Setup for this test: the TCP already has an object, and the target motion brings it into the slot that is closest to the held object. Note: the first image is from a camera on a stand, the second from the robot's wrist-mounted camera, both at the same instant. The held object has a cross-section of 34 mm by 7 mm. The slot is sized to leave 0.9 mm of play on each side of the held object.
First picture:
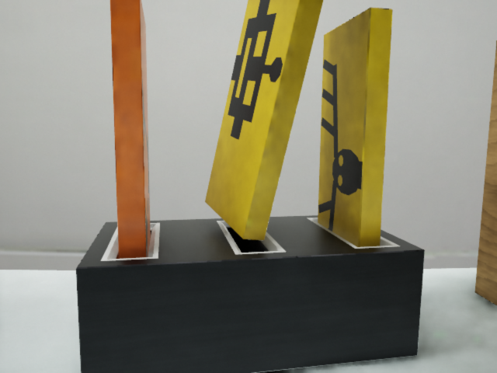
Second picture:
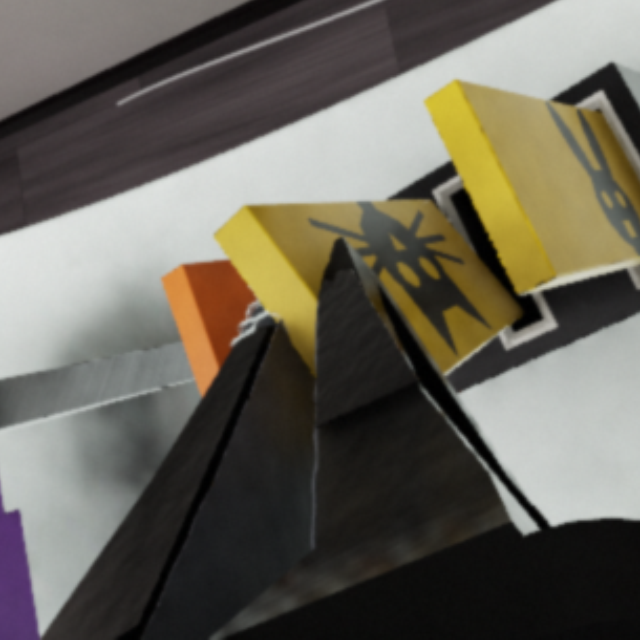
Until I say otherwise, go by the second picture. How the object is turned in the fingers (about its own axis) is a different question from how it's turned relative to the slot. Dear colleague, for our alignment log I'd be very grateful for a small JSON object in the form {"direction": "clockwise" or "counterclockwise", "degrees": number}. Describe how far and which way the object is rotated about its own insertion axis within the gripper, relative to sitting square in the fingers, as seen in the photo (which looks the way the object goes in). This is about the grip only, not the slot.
{"direction": "counterclockwise", "degrees": 12.9}

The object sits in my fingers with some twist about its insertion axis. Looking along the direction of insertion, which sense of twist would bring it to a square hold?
Clockwise

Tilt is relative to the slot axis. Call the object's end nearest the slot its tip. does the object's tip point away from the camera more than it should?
yes

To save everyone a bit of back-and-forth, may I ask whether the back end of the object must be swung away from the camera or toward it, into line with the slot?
Away

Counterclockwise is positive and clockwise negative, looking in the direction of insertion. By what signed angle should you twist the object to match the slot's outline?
-13.0°

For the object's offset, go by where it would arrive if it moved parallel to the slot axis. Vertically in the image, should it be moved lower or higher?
Higher

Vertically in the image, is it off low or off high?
Low

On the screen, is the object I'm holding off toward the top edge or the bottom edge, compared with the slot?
bottom

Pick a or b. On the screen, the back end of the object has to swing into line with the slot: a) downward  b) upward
b

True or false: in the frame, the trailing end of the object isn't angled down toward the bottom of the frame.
False

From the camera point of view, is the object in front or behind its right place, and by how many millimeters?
Behind, 4.7 mm
